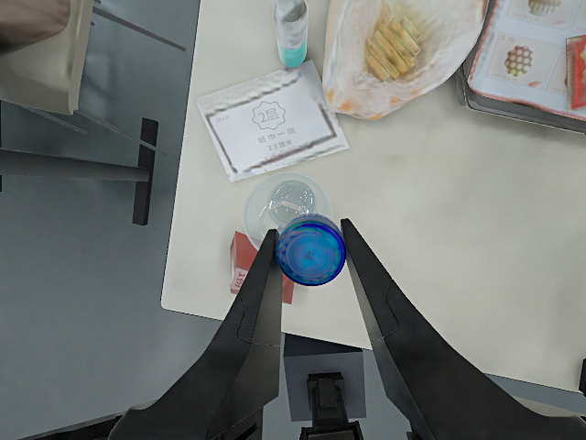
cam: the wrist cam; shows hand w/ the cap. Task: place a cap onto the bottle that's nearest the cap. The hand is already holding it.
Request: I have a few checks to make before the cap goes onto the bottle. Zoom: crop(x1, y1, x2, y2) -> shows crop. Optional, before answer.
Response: crop(240, 160, 420, 340)
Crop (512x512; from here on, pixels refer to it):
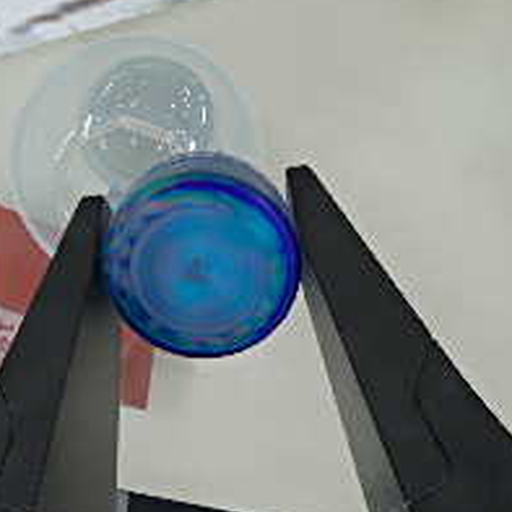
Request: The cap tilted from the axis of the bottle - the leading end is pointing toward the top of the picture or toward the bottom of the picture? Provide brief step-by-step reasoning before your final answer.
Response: Leading end at (202, 236)
10 mm back along its center line: (200, 258)
If it were straight, that would be at (206, 254)
The difference has a component of 4.9 px toward the bottom of the picture
At about 5.85 px/mm, that's 4.9 / 5.85 = 0.8 mm
Its back end leans asin(0.8 / 10) = 5° that way, so its leading end points toward the top of the picture
So: Up
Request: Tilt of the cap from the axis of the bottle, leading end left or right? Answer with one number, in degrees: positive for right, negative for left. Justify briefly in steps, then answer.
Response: Leading end at (202, 236)
10 mm back along its center line: (200, 258)
If it were straight, that would be at (206, 254)
The difference has a component of 5.6 px left
At about 6.07 px/mm, that's 5.6 / 6.07 = 0.9 mm
Its back end leans asin(0.9 / 10) = 5° that way, so its leading end points right
So: 5
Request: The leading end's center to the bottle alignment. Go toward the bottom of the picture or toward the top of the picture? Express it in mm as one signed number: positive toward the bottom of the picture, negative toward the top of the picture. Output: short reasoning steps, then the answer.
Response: Leading end at (202, 236), bottle at (123, 191)
Gap along the axis ≈ 5.0 mm
Pushed straight on, it lands at (200, 229)
Its miss has a component of 37.5 px toward the bottom of the picture
Scale that way ≈ 5.14 px/mm
Offset = 37.5 / 5.14 = 7.3 mm
So: -7.3
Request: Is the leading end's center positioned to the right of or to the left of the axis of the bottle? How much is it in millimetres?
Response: Right, 14.8 mm
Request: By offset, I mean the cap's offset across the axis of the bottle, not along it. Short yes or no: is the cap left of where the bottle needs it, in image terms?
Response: No
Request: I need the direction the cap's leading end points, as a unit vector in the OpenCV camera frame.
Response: [0.12, -0.25, 0.96]
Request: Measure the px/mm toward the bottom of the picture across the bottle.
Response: 5.2
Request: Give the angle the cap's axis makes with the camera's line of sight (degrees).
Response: 21 deg
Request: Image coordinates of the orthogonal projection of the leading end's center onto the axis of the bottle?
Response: (121, 197)
